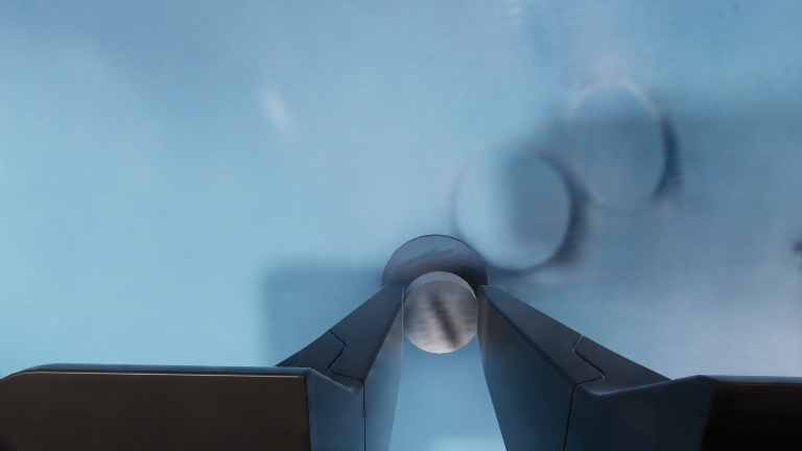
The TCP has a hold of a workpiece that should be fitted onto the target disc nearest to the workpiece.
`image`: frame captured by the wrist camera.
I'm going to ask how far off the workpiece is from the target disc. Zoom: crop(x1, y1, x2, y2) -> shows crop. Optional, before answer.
crop(310, 210, 540, 440)
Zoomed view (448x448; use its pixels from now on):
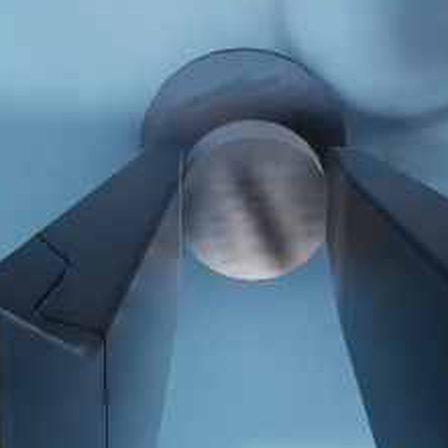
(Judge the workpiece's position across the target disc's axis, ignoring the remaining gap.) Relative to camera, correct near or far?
Near
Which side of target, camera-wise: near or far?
Far.
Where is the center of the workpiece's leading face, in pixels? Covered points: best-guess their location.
(250, 189)
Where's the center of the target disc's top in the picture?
(242, 149)
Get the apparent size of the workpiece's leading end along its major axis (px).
149
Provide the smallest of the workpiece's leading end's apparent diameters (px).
136
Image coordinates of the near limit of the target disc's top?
(228, 51)
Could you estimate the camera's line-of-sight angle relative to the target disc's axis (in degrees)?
24
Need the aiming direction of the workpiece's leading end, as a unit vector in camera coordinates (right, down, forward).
[0.01, -0.26, 0.97]
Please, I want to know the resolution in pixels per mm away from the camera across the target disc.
6.4
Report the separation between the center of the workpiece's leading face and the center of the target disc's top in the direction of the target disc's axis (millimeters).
9.3
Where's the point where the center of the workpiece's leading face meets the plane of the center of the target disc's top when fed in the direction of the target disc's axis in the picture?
(246, 160)
